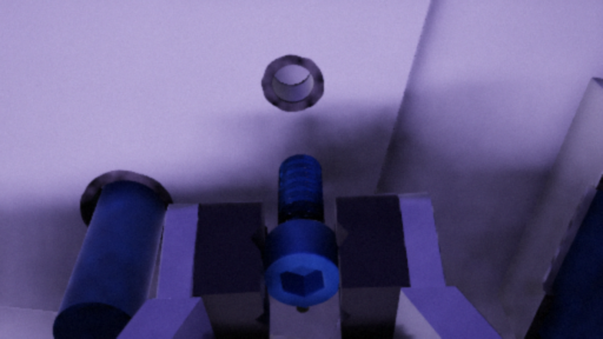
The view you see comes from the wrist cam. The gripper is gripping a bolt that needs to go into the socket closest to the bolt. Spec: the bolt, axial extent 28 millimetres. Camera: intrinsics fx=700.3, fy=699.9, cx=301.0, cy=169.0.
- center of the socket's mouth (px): x=292, y=84
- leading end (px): x=300, y=169
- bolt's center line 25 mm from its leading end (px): x=302, y=267
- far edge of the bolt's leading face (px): x=301, y=185
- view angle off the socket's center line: 24 degrees
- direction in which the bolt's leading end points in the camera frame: [-0.02, -0.62, 0.78]
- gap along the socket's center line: 24 mm
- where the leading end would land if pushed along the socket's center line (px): x=295, y=112
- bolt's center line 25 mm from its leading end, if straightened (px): x=307, y=251

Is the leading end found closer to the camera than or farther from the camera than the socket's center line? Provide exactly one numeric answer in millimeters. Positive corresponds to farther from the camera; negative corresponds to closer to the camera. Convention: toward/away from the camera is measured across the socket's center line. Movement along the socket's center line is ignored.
7

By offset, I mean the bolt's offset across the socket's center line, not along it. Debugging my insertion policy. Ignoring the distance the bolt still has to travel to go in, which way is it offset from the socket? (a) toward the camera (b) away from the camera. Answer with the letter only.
b

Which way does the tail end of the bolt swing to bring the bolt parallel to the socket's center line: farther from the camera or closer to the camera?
closer

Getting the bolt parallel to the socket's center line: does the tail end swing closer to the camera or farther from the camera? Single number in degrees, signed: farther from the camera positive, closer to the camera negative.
-7

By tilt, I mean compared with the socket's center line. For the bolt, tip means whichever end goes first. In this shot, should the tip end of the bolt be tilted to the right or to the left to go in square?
It should be tilted to the left.

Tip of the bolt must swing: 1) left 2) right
1
